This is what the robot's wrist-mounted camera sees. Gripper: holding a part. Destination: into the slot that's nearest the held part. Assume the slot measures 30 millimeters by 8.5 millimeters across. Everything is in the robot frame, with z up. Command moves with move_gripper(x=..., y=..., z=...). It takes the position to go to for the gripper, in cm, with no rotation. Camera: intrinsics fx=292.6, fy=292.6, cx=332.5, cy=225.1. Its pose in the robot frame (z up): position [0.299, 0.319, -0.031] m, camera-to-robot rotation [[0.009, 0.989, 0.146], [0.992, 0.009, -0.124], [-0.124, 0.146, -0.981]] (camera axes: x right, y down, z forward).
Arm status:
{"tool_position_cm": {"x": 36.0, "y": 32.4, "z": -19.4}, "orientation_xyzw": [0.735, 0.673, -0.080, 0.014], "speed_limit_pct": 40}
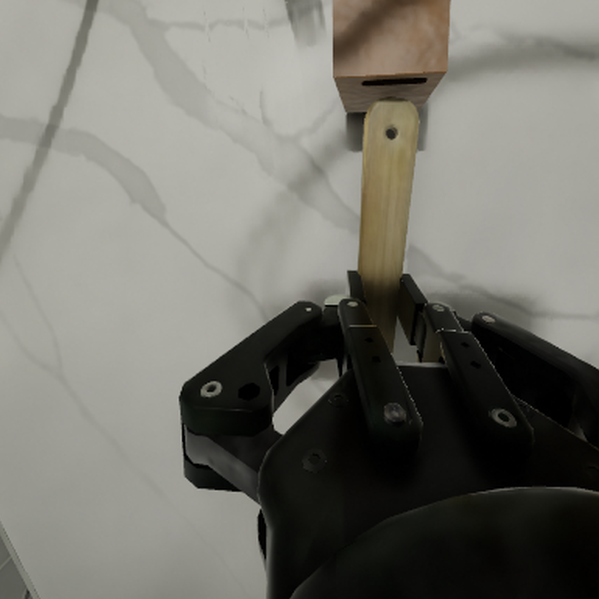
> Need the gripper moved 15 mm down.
move_gripper(x=36.0, y=32.4, z=-20.9)
